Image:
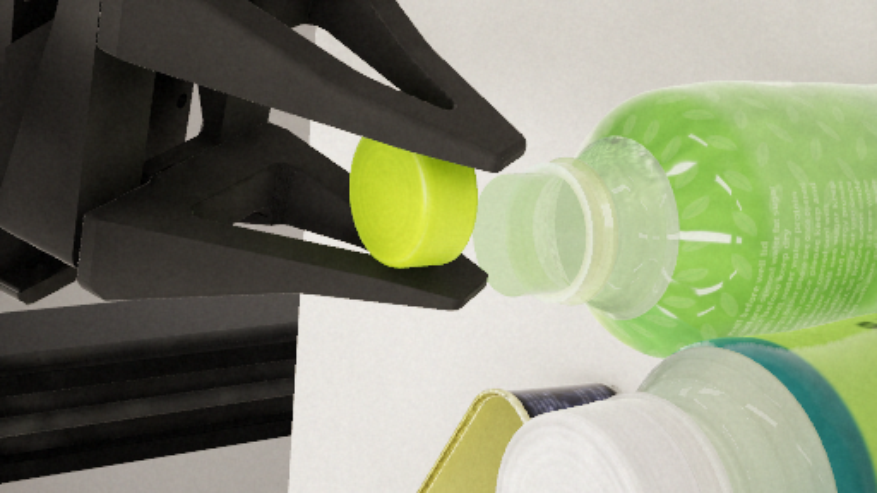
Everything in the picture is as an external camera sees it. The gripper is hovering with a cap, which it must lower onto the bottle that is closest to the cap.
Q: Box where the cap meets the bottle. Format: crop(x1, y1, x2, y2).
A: crop(300, 0, 670, 370)
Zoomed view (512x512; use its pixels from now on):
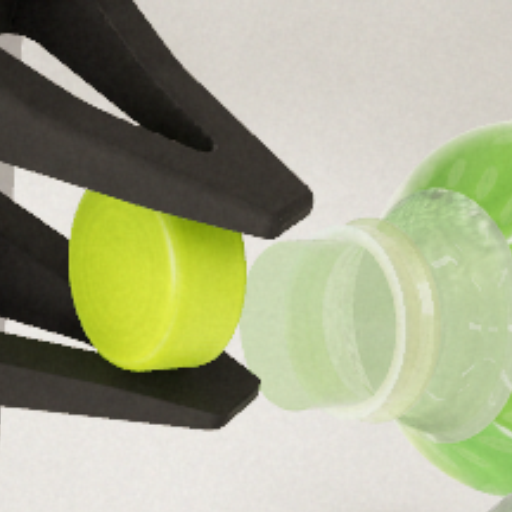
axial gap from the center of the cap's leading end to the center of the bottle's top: 1.5 cm
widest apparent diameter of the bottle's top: 171 px
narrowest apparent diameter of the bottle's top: 101 px
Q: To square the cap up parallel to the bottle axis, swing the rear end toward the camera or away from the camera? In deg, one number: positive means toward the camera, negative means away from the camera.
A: -1.7
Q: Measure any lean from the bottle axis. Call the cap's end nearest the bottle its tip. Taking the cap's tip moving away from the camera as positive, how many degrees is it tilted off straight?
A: 1.7°
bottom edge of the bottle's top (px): (293, 412)
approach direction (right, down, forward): [0.83, -0.07, 0.55]
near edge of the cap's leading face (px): (246, 257)
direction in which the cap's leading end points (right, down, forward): [0.82, -0.09, 0.57]
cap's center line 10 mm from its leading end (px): (128, 268)
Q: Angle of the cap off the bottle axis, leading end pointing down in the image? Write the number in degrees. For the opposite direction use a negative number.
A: -1.3
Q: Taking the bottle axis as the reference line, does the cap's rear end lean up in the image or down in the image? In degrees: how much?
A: 1.3° down
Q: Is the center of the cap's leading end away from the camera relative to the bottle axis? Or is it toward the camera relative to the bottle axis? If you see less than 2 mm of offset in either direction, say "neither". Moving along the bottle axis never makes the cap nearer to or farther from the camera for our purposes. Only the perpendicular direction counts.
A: away
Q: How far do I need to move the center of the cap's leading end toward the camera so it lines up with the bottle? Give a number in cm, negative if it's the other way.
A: 0.4
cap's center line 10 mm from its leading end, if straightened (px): (127, 267)
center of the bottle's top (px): (287, 326)
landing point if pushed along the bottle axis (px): (266, 259)
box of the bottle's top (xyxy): [239, 240, 340, 411]
